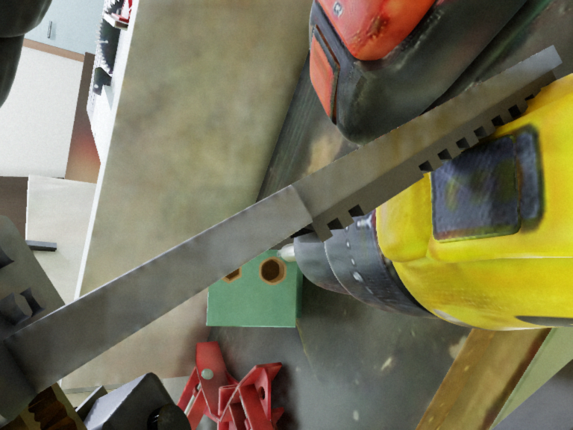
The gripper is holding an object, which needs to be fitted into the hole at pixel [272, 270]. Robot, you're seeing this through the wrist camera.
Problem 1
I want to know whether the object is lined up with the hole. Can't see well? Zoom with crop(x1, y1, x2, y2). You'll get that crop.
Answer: crop(230, 220, 330, 320)
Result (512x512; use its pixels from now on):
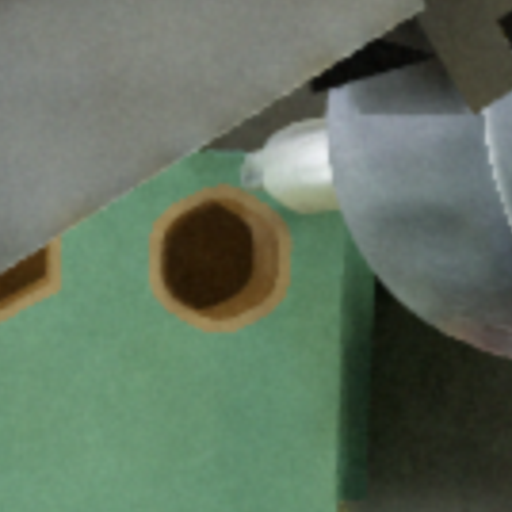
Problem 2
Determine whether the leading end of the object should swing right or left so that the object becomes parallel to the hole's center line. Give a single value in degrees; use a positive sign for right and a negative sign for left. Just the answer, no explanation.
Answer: 13
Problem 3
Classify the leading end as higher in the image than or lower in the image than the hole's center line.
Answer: higher
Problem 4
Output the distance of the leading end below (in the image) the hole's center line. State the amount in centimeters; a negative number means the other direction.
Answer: -0.96
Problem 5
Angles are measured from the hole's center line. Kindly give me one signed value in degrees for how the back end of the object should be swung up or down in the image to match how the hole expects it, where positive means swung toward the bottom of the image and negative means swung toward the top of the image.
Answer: +2°
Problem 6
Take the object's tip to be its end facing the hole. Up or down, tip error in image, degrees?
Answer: Down 2°
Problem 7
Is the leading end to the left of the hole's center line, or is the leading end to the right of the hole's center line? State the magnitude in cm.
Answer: right, 0.26 cm
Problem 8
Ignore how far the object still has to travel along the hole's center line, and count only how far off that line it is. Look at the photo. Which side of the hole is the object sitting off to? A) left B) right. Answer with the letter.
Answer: B
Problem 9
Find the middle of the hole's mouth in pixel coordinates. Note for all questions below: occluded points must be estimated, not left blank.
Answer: (220, 258)
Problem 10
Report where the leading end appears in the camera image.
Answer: (245, 175)
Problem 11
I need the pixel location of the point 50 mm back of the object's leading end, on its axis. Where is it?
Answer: (419, 147)
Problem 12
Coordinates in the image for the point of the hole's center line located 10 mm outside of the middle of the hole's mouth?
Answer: (228, 260)
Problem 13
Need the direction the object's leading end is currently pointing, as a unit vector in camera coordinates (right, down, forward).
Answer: [-0.35, 0.14, 0.93]
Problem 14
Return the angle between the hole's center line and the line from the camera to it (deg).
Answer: 5 deg
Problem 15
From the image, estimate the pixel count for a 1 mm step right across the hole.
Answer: 8.6
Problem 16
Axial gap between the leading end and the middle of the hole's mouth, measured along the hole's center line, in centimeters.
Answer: Hard to tell from nearly end-on: roughly 0.00 to 1.70 cm. A look from the side would help.
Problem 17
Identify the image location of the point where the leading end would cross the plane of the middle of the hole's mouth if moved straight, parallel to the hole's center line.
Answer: (243, 175)
